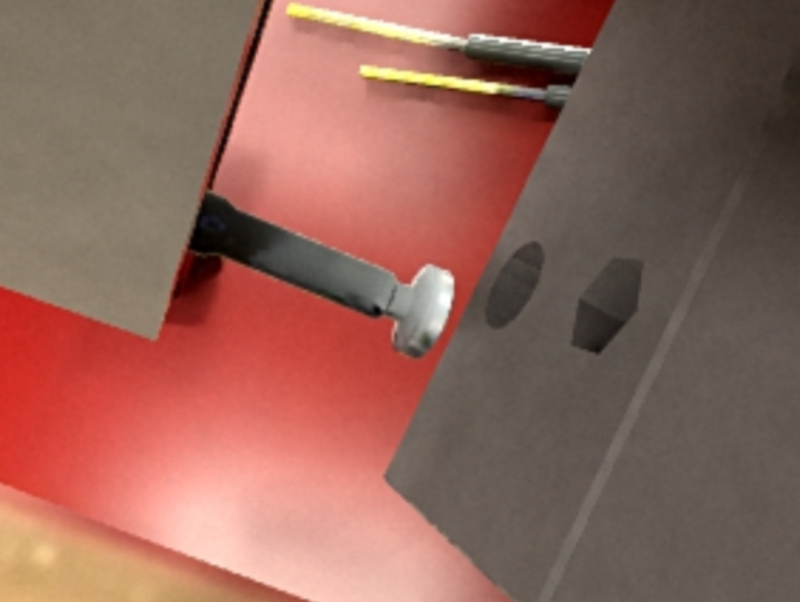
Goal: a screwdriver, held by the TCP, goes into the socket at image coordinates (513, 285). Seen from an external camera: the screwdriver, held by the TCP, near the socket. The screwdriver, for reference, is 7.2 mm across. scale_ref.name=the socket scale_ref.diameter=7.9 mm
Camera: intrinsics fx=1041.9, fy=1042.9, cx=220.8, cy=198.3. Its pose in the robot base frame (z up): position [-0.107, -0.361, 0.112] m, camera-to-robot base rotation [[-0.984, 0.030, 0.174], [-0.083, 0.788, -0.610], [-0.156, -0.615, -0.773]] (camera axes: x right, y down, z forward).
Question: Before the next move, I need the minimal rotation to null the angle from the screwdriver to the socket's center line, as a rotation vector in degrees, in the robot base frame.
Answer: [0, -5, -2]
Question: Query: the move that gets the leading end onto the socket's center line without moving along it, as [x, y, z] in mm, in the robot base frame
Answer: [-1.7, -5.5, 0.4]
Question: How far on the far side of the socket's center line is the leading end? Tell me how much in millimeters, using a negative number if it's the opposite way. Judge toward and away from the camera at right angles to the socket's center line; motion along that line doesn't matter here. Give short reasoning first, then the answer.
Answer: Leading end at (436, 317), socket at (513, 285)
Gap along the axis ≈ 5.5 mm
Pushed straight in, it lands at (497, 348)
Its miss has a component of 15.1 px towards the camera
Scale that way ≈ 5.22 px/mm
Offset = 15.1 / 5.22 = 2.9 mm
So: -2.9
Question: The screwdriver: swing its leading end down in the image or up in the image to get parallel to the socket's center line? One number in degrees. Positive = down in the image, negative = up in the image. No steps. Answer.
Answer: 5
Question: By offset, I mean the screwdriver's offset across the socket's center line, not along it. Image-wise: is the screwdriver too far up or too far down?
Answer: Too far down
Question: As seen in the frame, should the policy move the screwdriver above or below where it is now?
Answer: Above
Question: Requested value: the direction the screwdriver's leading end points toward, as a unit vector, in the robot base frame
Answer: [-0.89, 0.18, -0.43]
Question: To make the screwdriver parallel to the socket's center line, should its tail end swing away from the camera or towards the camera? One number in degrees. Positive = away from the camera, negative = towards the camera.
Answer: -3
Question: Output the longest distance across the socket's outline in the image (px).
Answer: 99
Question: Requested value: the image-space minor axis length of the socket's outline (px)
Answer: 39
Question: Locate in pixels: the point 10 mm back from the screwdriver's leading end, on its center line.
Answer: (316, 268)
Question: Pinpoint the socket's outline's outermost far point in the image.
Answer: (496, 277)
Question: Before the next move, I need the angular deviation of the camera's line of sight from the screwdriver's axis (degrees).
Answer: 73
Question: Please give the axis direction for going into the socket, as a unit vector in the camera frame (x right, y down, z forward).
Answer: [0.88, 0.45, 0.12]
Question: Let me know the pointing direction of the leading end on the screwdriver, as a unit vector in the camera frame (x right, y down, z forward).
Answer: [0.92, 0.38, 0.07]
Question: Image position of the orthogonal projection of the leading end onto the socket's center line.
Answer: (455, 254)
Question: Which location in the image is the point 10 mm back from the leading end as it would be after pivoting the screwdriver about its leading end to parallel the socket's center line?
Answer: (322, 259)
